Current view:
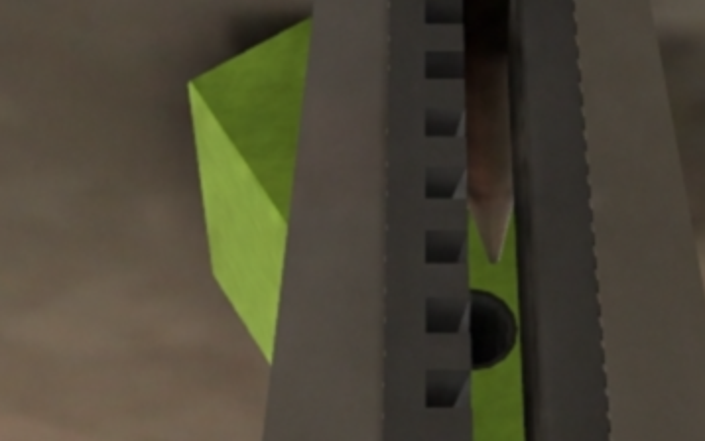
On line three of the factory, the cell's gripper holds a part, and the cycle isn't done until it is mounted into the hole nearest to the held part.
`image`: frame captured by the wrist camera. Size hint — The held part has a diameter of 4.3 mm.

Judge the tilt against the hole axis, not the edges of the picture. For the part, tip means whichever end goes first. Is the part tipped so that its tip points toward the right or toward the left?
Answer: Its tip points toward the right.
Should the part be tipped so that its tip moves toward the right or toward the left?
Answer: Its tip should move toward the left.
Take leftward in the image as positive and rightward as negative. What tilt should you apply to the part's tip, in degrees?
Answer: 3°
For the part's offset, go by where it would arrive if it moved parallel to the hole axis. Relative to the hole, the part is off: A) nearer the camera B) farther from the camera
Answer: B
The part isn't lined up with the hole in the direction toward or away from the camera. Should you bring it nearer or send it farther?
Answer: Nearer
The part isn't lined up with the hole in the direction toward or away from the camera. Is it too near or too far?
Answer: Too far
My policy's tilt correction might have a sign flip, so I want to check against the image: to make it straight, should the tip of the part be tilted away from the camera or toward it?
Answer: The tip should be tilted toward the camera.
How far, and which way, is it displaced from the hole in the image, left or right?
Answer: 1 mm right
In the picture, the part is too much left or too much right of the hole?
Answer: Too much right
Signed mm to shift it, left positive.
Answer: 1 mm
